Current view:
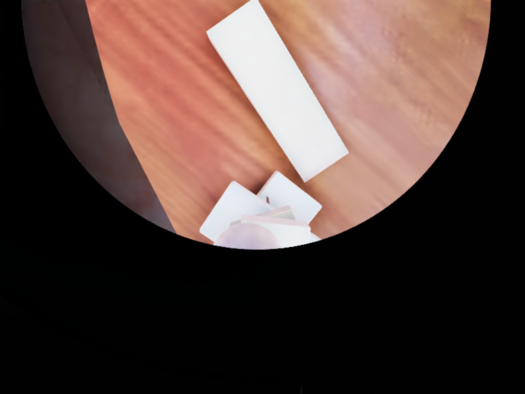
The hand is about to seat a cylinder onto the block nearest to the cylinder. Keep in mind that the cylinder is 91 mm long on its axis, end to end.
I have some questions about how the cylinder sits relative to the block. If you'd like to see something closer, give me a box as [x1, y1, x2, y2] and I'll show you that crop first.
[130, 120, 340, 330]
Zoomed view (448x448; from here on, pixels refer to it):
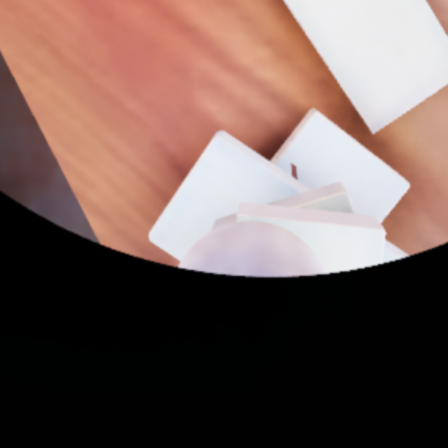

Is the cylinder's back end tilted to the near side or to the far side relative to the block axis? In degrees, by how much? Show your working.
Leading end at (250,299)
10 mm back along its center line: (250,309)
If it were straight, that would be at (249,314)
The difference has a component of 4.7 px to the near side
At about 5.41 px/mm, that's 4.7 / 5.41 = 0.9 mm
Its back end leans asin(0.9 / 10) = 5° that way, so its leading end points to the far side
Final answer: Near side, 5°

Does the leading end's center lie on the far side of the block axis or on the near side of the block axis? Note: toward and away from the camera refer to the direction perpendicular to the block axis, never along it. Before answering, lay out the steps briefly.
Leading end at (250,299), block at (303,296)
Gap along the axis ≈ 2.9 mm
Pushed straight on, it lands at (250,295)
Its miss has a component of 3.7 px to the near side
Scale that way ≈ 5.02 px/mm
Offset = 3.7 / 5.02 = 0.7 mm
Final answer: Near side
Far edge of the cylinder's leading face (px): (253,377)
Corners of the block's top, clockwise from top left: (236,213), (387,228), (368,377), (220,362)
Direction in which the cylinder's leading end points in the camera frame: [-0.03, -0.04, 1.00]
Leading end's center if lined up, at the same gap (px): (303,300)
